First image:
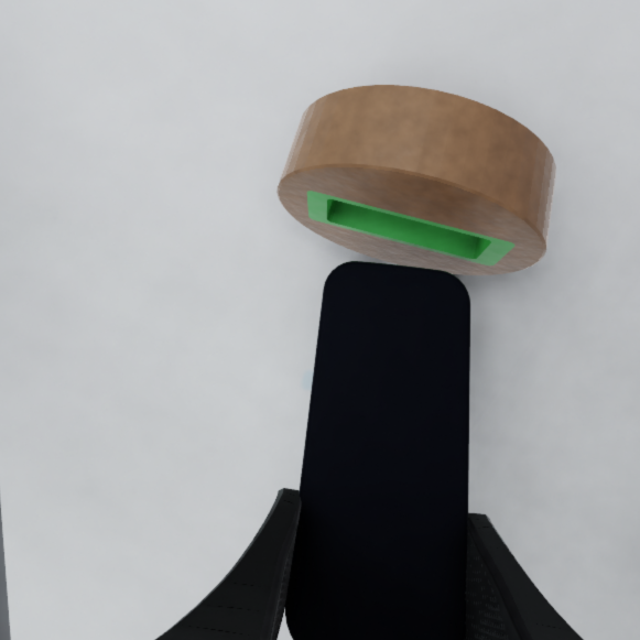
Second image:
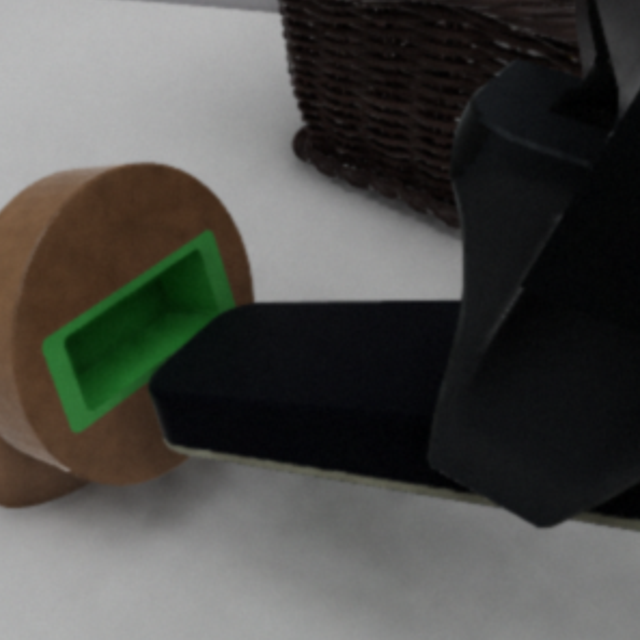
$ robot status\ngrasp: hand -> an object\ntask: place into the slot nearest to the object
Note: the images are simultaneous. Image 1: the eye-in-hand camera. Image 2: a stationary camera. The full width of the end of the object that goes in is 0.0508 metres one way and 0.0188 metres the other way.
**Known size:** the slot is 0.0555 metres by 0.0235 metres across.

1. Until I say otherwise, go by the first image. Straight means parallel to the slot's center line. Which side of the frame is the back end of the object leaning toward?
Right
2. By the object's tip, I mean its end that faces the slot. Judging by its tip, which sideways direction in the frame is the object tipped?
Left
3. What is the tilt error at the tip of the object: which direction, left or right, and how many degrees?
Left, 9°
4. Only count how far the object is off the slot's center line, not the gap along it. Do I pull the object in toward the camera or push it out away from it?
Pull it in toward the camera, 13.5 mm.
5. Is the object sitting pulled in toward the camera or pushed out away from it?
Pushed out away from the camera, 13.5 mm.
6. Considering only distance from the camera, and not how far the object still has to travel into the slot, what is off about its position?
It is too far from the camera
